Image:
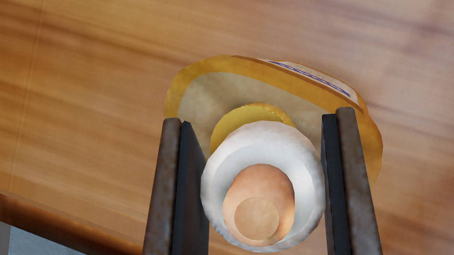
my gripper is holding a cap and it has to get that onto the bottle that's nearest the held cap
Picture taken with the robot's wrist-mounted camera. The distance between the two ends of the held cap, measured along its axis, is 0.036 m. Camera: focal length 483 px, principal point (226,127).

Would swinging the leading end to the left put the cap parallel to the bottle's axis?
no
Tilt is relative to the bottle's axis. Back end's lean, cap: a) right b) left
a
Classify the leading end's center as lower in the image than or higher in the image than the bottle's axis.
lower
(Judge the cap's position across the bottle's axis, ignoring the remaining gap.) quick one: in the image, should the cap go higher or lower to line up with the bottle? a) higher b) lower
a
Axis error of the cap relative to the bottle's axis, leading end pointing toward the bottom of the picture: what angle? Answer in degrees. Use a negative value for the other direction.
-2
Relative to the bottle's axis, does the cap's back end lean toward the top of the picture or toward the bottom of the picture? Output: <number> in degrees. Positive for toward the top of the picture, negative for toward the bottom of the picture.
-2
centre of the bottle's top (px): (250,148)
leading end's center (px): (266,175)
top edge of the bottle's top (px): (250,105)
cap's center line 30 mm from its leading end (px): (258,209)
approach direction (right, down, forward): [0.24, -0.11, 0.96]
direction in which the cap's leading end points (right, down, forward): [0.14, -0.15, 0.98]
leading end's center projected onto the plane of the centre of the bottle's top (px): (271,169)
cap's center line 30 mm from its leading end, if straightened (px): (244,204)
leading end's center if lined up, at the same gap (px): (244,152)
